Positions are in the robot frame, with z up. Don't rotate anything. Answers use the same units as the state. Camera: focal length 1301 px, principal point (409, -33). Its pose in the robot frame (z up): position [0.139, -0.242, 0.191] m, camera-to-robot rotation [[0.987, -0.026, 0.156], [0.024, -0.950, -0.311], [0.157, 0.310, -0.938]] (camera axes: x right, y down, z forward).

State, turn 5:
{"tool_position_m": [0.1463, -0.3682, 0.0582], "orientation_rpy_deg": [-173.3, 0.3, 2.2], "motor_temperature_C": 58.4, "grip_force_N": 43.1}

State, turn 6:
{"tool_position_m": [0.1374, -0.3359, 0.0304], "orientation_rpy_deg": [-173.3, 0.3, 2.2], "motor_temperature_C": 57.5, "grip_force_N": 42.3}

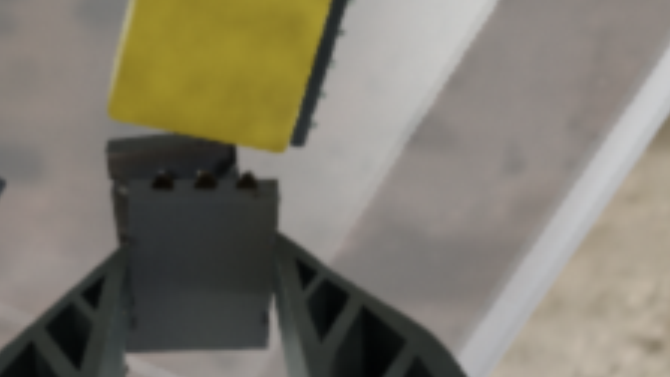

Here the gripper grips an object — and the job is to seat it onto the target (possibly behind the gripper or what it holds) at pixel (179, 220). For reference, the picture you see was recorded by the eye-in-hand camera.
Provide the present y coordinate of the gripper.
-0.3359 m
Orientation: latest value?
[-173.3, 0.3, 2.2]
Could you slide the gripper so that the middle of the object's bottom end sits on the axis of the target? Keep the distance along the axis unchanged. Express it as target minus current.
[-0.0033, -0.0068, 0.0000]
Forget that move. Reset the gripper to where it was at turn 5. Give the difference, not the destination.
[0.0089, -0.0323, 0.0278]
